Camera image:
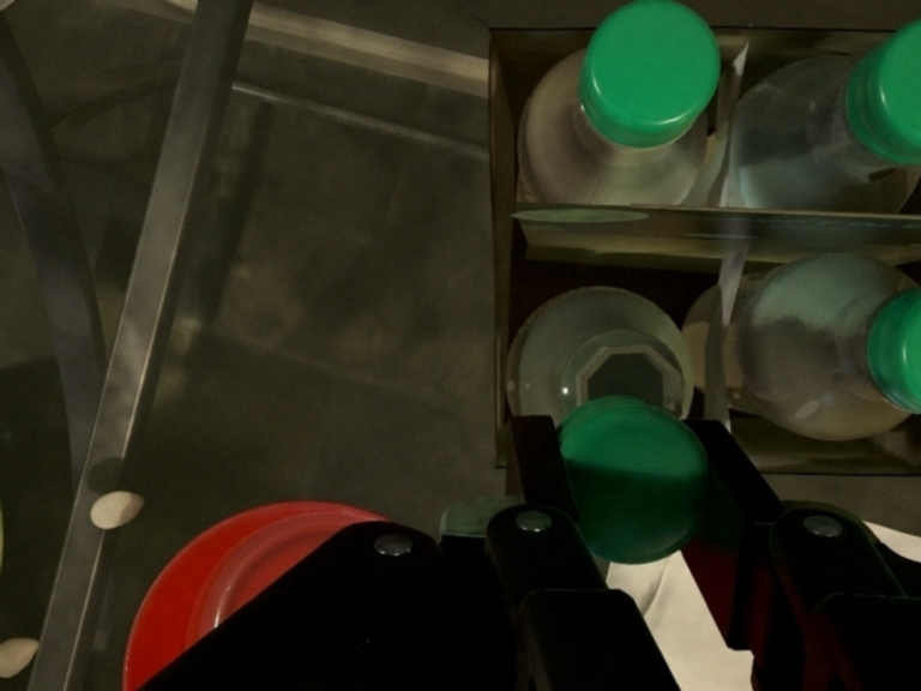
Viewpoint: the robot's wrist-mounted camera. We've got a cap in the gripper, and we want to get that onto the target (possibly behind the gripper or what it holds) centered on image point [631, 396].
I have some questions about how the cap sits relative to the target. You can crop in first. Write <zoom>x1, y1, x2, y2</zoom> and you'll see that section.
<zoom>410, 310, 730, 630</zoom>
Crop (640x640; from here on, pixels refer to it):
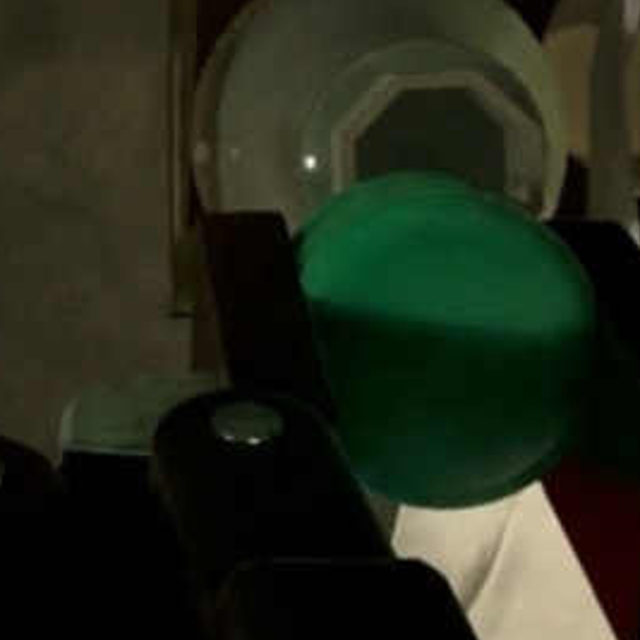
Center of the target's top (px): (441, 172)
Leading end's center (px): (412, 317)
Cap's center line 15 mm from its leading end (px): (446, 352)
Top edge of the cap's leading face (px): (414, 170)
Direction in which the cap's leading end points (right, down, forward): [-0.01, -0.06, 1.00]
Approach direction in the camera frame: [0.05, -0.01, 1.00]
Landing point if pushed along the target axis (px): (392, 292)

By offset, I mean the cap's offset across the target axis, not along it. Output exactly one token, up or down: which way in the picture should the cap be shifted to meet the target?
up

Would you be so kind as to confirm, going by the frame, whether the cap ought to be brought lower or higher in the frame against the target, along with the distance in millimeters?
Higher, 11 mm

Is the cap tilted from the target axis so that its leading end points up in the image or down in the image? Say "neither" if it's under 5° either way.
neither

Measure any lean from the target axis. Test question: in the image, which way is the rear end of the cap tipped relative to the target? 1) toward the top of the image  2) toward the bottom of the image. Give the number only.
2

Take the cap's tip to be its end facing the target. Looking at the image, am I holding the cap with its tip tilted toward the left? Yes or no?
Yes

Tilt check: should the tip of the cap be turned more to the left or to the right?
right
